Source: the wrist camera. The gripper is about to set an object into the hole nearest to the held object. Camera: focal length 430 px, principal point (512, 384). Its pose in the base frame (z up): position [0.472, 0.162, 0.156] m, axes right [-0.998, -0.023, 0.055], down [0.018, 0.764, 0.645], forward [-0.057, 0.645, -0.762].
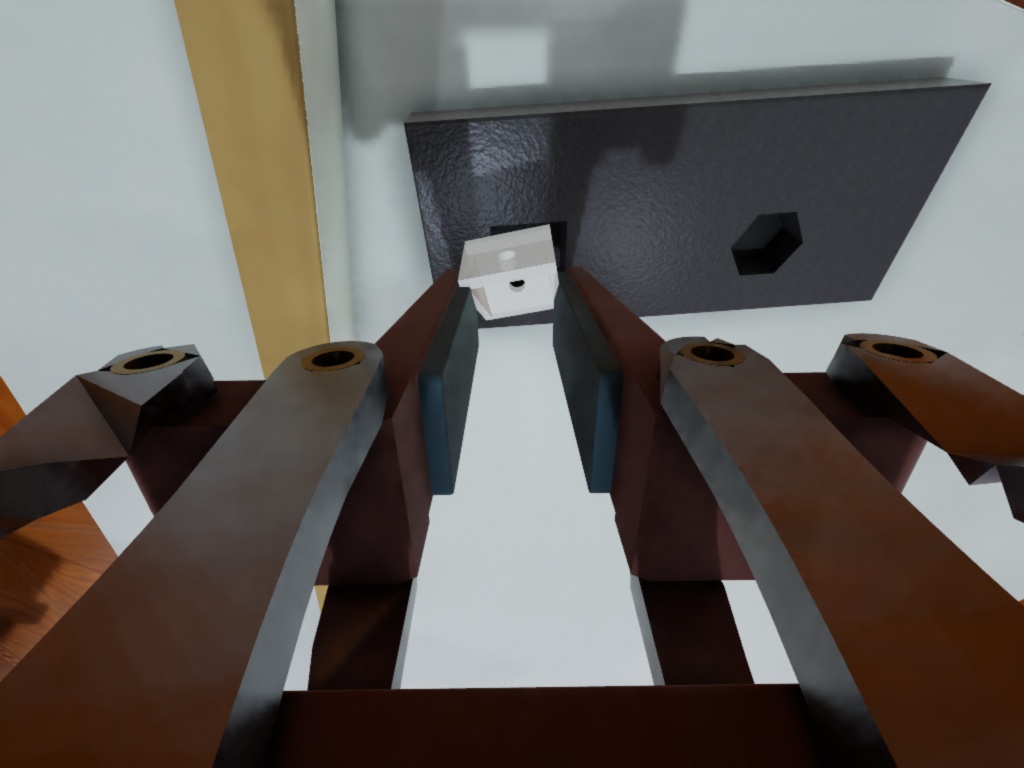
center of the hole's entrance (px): (529, 262)
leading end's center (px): (515, 273)
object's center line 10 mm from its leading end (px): (515, 293)
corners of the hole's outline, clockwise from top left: (489, 226), (567, 220), (564, 293), (495, 298)
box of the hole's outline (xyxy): [489, 220, 567, 298]
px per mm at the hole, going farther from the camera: 3.2
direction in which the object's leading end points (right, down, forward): [0.00, -0.67, 0.74]
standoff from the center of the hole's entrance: 0.0166 m
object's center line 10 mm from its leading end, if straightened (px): (518, 291)
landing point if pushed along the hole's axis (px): (512, 247)
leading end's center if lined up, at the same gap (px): (534, 288)

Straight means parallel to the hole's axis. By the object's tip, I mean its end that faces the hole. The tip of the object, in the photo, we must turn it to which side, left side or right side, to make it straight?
left

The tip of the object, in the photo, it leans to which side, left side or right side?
right

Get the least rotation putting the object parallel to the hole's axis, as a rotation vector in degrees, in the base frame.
[2, -3, 0]

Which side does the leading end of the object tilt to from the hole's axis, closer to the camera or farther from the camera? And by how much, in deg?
2° closer

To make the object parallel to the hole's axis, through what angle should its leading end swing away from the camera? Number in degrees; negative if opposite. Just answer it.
2

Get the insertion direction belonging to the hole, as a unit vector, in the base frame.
[0.00, 0.00, -1.00]

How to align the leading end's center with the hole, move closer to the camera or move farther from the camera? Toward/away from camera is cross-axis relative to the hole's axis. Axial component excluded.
farther

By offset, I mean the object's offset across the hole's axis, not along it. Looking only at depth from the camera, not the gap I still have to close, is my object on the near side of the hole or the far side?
It's on the near side.

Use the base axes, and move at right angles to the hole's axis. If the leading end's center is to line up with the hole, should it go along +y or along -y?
+y

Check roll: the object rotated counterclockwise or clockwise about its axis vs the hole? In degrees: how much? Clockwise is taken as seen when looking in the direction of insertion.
9° counterclockwise

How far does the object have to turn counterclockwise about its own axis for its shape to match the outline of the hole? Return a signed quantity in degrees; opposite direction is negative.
-9

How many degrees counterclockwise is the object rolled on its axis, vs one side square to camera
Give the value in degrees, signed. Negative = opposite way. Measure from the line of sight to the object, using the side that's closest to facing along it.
11

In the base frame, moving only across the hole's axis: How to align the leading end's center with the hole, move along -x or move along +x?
-x
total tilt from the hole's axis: 4°
